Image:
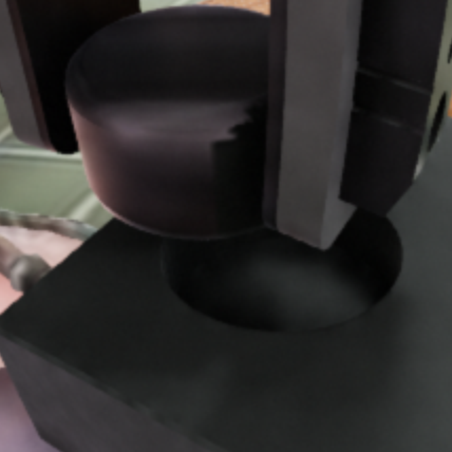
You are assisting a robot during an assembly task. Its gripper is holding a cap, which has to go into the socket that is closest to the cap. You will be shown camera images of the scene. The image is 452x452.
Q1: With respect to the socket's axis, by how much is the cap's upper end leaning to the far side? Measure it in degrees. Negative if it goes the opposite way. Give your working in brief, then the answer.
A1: Leading end at [201, 168]
10 mm back along its center line: [197, 103]
If it were straight, that would be at [189, 99]
The difference has a component of 4.5 px to the near side
At about 3.32 px/mm, that's 4.5 / 3.32 = 1.4 mm
Its upper end leans asin(1.4 / 10) = 8° that way, so its leading end points to the far side
Answer: -8
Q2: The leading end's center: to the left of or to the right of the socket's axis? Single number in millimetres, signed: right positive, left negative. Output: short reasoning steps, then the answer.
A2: Leading end at [201, 168], socket at [280, 243]
Gap along the axis ≈ 7.3 mm
Pushed straight in, it lands at [208, 213]
Its miss has a component of 68.3 px left
Scale that way ≈ 7.54 px/mm
Offset = 68.3 / 7.54 = 9.1 mm
Answer: -9.1
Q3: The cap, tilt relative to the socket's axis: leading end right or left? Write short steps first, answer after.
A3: Leading end at [201, 168]
10 mm back along its center line: [197, 103]
If it were straight, that would be at [189, 99]
The difference has a component of 6.8 px right
At about 8.22 px/mm, that's 6.8 / 8.22 = 0.8 mm
Its upper end leans asin(0.8 / 10) = 5° that way, so its leading end points left
Answer: left
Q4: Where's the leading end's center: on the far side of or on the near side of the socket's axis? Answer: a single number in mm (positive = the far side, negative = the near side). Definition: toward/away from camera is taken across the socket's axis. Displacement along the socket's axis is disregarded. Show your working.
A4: Leading end at [201, 168], socket at [280, 243]
Gap along the axis ≈ 7.3 mm
Pushed straight in, it lands at [208, 213]
Its miss has a component of 36.3 px to the far side
Scale that way ≈ 4.44 px/mm
Offset = 36.3 / 4.44 = 8.2 mm
Answer: 8.2
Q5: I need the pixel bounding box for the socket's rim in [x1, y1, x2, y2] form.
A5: [159, 179, 402, 331]
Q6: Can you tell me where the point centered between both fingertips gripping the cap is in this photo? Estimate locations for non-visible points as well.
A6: [195, 108]
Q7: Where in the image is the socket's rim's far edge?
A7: [269, 179]
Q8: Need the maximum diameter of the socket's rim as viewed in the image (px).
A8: 243 px
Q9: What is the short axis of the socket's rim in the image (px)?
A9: 152 px
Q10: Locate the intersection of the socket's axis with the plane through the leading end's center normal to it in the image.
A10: [277, 195]
